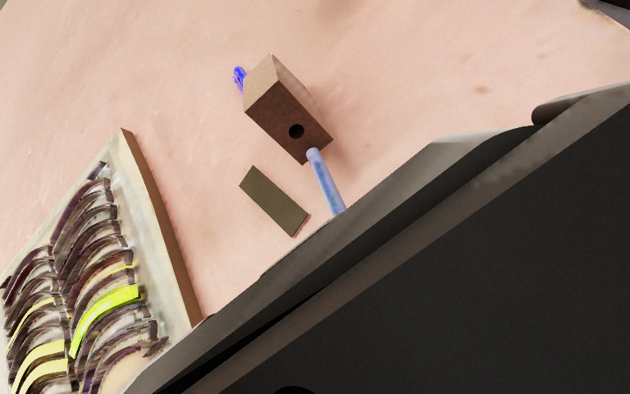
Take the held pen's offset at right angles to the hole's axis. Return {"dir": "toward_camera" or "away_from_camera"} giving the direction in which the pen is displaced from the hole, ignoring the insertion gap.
{"dir": "away_from_camera"}
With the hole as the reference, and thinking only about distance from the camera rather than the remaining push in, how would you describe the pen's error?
Further from the camera than the target
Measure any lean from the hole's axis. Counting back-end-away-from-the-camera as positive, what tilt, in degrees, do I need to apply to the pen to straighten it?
-11 degrees
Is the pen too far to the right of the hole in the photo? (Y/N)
Y
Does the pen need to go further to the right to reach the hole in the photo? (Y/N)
N
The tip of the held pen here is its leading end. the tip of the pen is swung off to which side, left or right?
left
